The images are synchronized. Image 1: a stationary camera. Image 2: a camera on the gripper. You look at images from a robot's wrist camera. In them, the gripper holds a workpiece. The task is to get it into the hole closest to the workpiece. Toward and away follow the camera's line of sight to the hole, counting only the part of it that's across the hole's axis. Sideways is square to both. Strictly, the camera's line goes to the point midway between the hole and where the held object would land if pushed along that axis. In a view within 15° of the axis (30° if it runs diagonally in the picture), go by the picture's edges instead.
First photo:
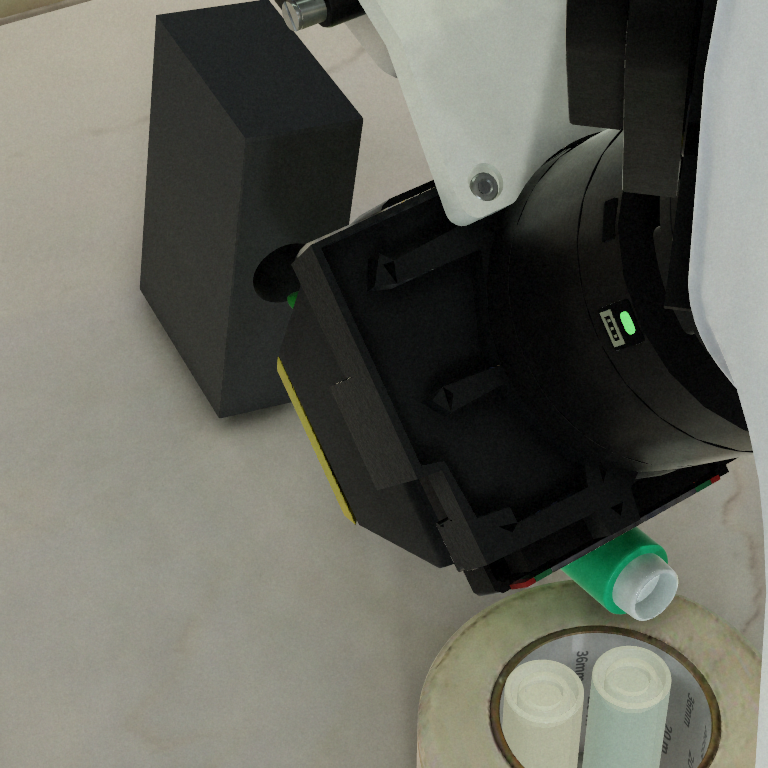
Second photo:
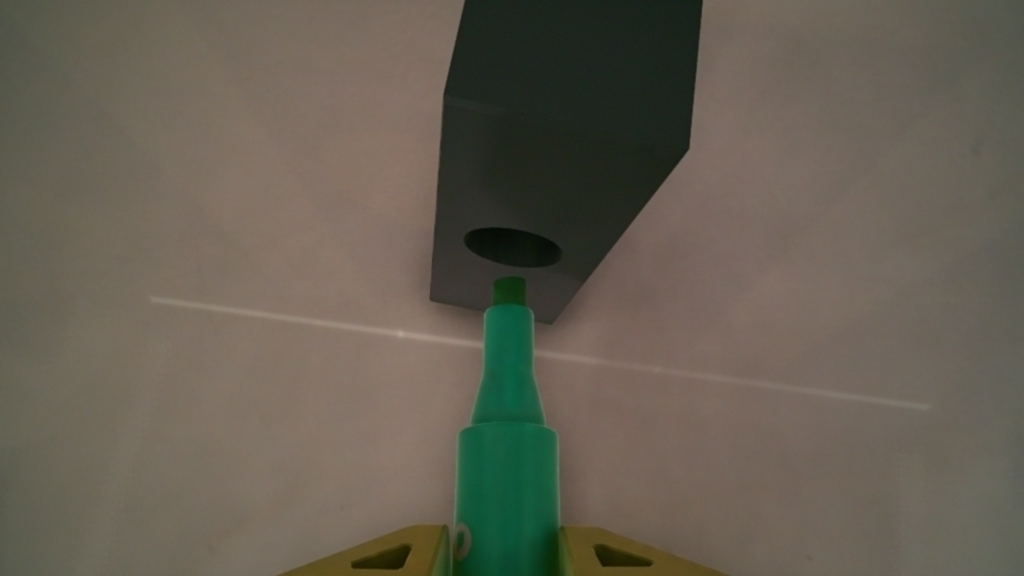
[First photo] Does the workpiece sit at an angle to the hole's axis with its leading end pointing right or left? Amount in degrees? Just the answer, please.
left, 11°

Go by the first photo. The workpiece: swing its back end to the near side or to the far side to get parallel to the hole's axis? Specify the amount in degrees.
far side, 3°

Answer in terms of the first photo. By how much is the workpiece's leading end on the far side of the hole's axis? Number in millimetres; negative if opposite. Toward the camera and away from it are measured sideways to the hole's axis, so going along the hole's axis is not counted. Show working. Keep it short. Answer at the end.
The first photo: leading end at [294, 294], hole at [286, 273]
The second photo: leading end at [509, 276], hole at [513, 248]
Let g be the gap along the axis, d the offset away from the first photo's camera, and s the offset to the right in the first photo
s ≈ -1.3 mm
In the first photo it looks 4.8 mm out along the axis: 0.71 g + 0.7 d = 4.8
In the second photo it looks 4.7 mm out along the axis: 0.93 g + 0.33 d - 0.17 s = 4.7
Solving: g = 3.7 mm, d = 3.1 mm
Final answer: 3.1

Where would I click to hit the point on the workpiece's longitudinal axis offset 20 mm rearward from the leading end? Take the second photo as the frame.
[508, 393]

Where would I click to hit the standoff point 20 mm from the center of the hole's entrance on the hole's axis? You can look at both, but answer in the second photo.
[492, 367]

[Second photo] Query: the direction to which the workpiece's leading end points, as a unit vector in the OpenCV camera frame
[0.01, -0.90, 0.43]

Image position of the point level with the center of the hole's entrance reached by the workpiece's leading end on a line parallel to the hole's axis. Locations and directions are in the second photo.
[513, 256]

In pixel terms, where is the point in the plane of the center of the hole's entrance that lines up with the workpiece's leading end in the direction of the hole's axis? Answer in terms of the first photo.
[287, 284]
